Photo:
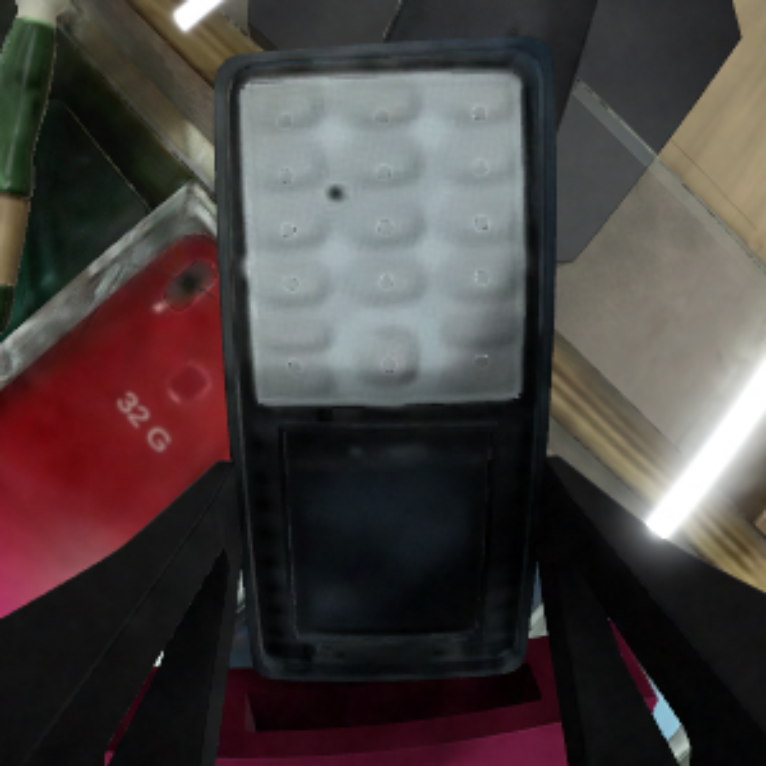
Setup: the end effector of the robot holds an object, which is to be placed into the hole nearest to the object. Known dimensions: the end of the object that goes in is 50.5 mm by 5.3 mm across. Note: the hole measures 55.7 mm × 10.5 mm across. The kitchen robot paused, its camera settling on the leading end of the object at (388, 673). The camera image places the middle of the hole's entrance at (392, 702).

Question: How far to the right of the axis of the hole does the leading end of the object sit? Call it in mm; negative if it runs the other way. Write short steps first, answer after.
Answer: Leading end at (388, 673), hole at (392, 702)
Gap along the axis ≈ 5.0 mm
Pushed straight in, it lands at (388, 689)
Its miss has a component of 3.7 px to the left
Scale that way ≈ 5.27 px/mm
Offset = 3.7 / 5.27 = 0.7 mm
Final answer: -0.7
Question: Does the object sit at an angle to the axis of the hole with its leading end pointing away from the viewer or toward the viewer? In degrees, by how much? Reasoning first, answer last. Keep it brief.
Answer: If it were straight, the object would be seen about 40° from end-on
It's seen about 45° from end-on
Its back end leans 45 - 40 = 5° away from the viewer, so its leading end points toward the viewer
Final answer: Toward, 5°
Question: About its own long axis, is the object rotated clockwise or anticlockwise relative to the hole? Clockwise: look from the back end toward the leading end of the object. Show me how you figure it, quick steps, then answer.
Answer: Across its leading end, its midline runs from (261, 671) to (514, 666)
Matched to the hole, that would run from (260, 679) to (511, 658)
So it's rolled about 6° clockwise
Final answer: Clockwise
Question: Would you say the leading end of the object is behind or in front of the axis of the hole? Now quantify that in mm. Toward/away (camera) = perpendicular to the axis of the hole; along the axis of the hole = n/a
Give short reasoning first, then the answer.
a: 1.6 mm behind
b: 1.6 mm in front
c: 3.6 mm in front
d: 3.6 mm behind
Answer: Leading end at (388, 673), hole at (392, 702)
Gap along the axis ≈ 5.0 mm
Pushed straight in, it lands at (388, 689)
Its miss has a component of 13.7 px away from the viewer
Scale that way ≈ 3.78 px/mm
Offset = 13.7 / 3.78 = 3.6 mm
Final answer: d
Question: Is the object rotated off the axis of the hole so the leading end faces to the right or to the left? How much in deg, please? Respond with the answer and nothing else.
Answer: Left, 1°
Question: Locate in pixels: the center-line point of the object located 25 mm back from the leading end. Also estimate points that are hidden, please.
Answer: (387, 575)
